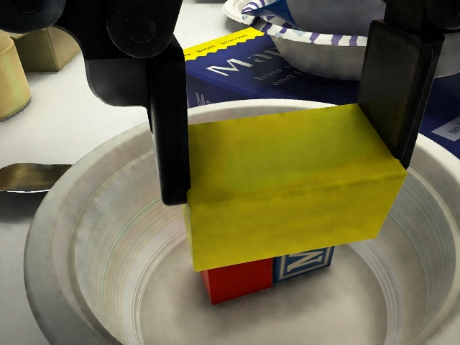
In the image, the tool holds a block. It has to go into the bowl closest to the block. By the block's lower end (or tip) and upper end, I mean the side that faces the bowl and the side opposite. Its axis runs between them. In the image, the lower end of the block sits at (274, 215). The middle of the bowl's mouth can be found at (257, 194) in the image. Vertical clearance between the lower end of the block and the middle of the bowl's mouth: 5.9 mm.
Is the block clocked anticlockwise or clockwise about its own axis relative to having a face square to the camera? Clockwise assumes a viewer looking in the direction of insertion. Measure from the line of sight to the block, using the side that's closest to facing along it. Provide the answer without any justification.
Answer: Anticlockwise
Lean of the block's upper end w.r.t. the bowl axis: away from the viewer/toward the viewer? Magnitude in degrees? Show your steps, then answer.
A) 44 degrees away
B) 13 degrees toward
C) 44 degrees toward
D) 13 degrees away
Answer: If it were straight, the block would be seen about 50° from end-on
It's seen about 37° from end-on
Its upper end leans 50 - 37 = 13° toward the viewer, so its lower end points away from the viewer
=> B
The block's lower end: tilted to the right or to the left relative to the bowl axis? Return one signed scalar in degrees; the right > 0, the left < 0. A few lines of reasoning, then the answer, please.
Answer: Lower end at (274, 215)
20 mm back along its center line: (282, 171)
If it were straight, that would be at (274, 161)
The difference has a component of 6.9 px to the right
At about 3.62 px/mm, that's 6.9 / 3.62 = 1.9 mm
Its upper end leans asin(1.9 / 20) = 5° that way, so its lower end points to the left
=> -5
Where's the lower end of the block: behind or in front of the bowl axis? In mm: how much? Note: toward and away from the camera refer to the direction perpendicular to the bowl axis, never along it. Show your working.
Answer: Lower end at (274, 215), bowl at (257, 194)
Gap along the axis ≈ 5.9 mm
Pushed straight in, it lands at (274, 230)
Its miss has a component of 35.8 px toward the viewer
Scale that way ≈ 1.92 px/mm
Offset = 35.8 / 1.92 = 18.6 mm
=> 18.6 mm in front
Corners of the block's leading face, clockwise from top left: (179, 193), (339, 169), (376, 239), (194, 273)
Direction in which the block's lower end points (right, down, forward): [-0.03, 0.67, 0.74]
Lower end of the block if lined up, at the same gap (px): (257, 180)
